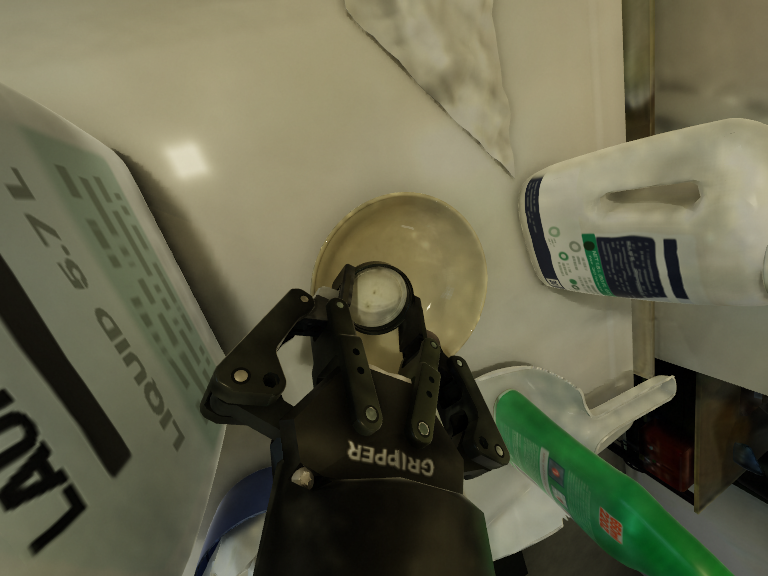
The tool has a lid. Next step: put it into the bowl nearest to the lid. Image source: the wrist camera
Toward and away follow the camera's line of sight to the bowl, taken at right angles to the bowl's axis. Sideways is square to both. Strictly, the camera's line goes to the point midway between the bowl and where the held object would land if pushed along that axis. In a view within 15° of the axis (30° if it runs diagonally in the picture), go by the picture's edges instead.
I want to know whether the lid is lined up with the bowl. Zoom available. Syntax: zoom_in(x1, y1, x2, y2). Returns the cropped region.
zoom_in(40, 20, 500, 480)
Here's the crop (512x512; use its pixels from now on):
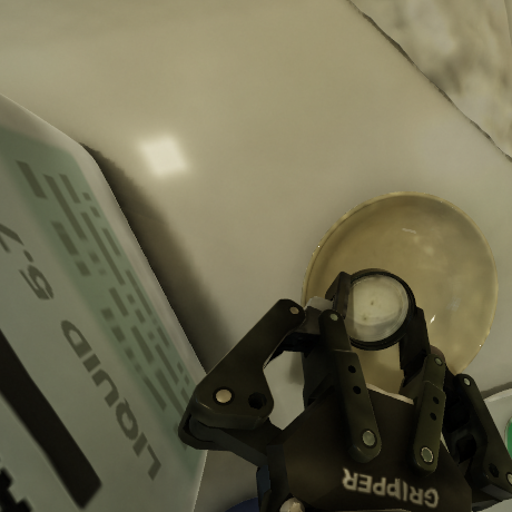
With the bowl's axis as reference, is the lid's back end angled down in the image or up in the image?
down
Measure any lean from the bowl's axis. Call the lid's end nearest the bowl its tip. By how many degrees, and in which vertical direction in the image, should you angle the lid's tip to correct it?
6° down
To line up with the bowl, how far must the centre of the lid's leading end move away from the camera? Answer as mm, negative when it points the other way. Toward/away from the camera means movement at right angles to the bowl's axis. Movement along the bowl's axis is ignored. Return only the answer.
25.0
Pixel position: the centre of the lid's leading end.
[371, 306]
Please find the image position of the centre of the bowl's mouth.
[410, 302]
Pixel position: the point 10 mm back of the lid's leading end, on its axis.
[375, 311]
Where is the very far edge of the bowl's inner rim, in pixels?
[481, 343]
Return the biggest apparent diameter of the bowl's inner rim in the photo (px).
207 px
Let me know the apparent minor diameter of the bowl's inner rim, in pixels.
185 px
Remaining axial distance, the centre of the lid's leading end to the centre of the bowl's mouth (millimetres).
5.0 mm
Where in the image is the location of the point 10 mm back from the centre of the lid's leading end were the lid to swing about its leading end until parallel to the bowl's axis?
[376, 309]
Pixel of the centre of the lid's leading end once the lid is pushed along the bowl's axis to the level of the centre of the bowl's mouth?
[369, 304]
